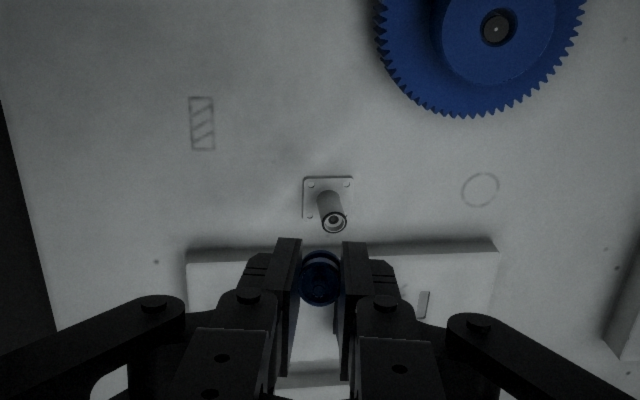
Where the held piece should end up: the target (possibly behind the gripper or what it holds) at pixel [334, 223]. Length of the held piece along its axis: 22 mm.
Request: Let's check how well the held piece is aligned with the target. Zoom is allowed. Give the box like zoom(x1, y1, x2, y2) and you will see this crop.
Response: zoom(190, 160, 400, 370)
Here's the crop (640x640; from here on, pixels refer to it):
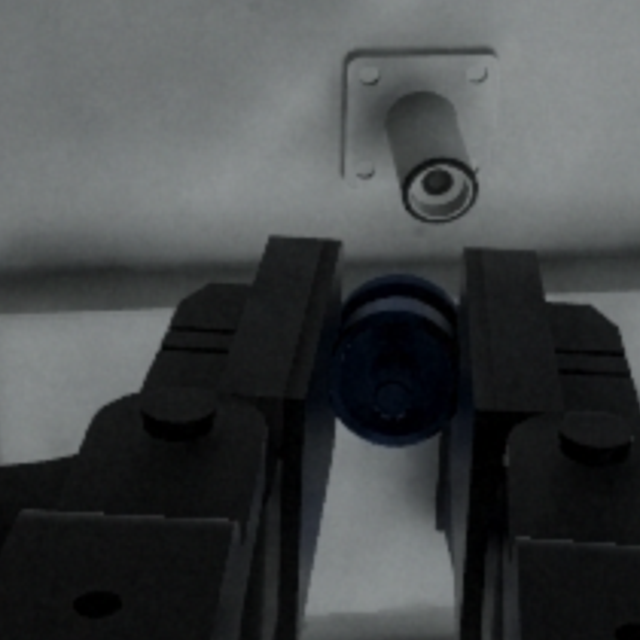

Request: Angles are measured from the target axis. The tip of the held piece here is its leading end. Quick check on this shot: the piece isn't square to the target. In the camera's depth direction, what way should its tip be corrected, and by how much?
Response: Toward the camera, 25°

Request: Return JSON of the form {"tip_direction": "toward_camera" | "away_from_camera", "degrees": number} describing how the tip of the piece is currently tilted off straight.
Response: {"tip_direction": "away_from_camera", "degrees": 25}

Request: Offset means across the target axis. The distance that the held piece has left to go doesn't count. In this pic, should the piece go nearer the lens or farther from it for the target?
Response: Nearer

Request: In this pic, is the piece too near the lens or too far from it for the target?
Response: Too far

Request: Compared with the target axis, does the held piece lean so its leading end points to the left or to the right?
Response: Right

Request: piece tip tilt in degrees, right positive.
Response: 3

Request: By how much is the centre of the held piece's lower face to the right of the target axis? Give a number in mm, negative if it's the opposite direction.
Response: -7.8

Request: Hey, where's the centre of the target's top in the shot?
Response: [440, 193]

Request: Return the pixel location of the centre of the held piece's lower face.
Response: [399, 342]

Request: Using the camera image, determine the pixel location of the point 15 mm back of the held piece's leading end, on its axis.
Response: [394, 380]

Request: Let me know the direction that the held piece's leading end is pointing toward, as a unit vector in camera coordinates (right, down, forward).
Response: [0.03, -0.10, 0.99]

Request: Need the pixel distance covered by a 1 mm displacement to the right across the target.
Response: 9.3

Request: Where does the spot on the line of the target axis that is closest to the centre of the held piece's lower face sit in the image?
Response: [472, 307]

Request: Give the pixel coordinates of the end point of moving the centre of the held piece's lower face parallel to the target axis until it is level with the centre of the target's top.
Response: [374, 224]
